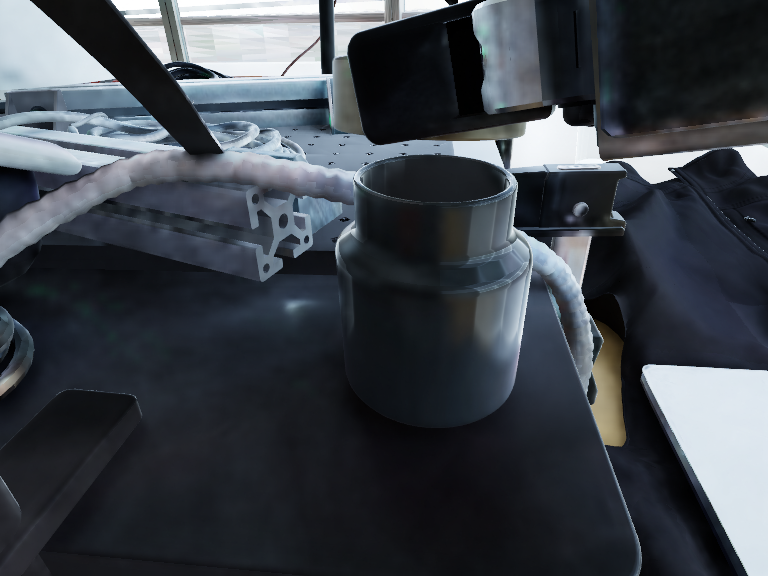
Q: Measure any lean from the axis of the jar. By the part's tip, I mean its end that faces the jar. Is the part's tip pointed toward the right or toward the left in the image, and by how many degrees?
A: Toward the left, 2°
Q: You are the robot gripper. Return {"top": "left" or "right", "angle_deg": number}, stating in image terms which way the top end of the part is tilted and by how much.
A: {"top": "right", "angle_deg": 2}
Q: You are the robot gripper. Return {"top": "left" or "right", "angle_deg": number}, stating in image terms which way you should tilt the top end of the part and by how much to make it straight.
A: {"top": "left", "angle_deg": 2}
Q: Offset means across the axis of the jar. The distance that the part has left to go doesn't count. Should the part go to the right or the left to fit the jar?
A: It should go to the right.
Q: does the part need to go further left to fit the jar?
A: no
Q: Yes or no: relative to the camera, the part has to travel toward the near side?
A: No
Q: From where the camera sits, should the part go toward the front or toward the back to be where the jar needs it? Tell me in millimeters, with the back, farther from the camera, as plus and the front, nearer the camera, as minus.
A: +5.3 mm
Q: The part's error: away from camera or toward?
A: Toward the camera.
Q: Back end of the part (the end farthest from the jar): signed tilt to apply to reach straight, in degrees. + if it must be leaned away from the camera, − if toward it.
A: -8°
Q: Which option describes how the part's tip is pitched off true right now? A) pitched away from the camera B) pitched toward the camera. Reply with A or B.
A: B
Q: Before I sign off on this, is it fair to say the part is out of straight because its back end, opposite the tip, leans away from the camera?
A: Yes
